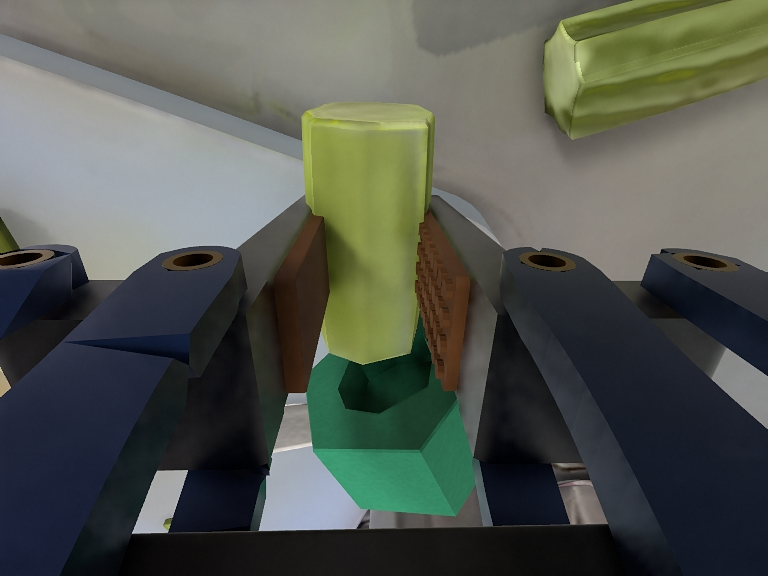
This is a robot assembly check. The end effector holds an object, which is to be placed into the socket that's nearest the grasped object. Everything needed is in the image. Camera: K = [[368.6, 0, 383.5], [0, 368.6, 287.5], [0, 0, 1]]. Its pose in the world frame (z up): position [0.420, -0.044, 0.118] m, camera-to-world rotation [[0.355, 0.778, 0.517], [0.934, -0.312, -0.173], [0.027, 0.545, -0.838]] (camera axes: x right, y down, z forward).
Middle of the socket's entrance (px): [385, 369]
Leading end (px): [370, 332]
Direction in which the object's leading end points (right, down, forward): [-0.03, 0.82, 0.57]
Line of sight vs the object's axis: 49°
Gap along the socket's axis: 14.0 mm
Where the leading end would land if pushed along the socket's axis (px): [386, 362]
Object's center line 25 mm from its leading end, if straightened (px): [336, 267]
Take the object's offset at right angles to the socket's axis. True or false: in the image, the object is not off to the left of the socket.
True
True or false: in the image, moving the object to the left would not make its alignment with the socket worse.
True
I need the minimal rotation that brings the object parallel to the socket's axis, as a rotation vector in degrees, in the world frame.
[0, -2, 23]
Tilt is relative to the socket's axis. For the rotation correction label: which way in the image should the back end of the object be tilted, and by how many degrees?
Left, 21°
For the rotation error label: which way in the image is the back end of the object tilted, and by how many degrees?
Right, 21°
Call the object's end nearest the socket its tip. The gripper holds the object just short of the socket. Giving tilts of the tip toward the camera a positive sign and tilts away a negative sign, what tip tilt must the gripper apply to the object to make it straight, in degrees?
+9°
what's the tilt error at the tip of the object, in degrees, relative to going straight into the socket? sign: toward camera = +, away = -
-9°
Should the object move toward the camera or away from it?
toward
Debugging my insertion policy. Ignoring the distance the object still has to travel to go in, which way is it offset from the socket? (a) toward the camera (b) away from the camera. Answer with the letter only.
b
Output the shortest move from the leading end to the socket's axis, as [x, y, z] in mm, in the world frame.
[0.0, -0.4, 3.1]
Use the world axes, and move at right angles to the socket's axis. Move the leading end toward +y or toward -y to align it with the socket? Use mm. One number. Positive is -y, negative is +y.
+0.4
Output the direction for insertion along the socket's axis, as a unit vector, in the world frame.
[1.00, 0.00, 0.00]
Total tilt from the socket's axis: 23°
